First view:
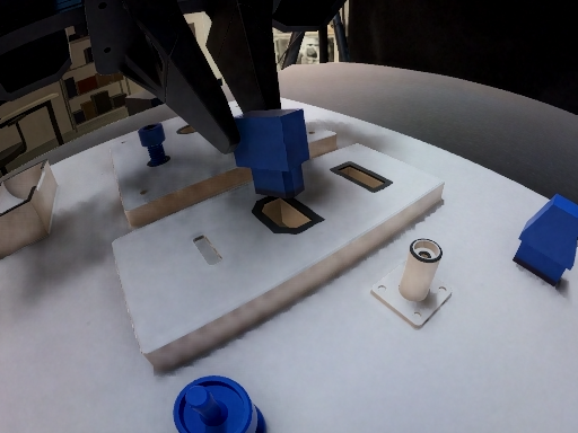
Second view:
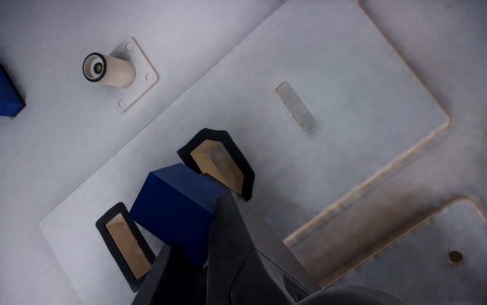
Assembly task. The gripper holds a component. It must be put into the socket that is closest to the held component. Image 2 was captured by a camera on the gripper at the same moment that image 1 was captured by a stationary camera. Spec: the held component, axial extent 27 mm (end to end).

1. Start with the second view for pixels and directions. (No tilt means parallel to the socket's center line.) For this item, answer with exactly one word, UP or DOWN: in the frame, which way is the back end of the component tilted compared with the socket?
DOWN

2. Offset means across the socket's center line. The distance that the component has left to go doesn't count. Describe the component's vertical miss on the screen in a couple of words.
Too far down

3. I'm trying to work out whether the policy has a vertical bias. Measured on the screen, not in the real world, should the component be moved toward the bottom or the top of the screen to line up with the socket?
Top

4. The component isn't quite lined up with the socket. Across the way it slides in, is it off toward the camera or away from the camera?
toward

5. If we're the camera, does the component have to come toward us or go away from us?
away from us

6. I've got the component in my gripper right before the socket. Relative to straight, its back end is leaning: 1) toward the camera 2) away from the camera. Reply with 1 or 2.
1

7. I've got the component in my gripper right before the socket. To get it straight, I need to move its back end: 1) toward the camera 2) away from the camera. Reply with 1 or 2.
2

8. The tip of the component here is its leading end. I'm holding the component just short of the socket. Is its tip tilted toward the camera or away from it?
Away from the camera.
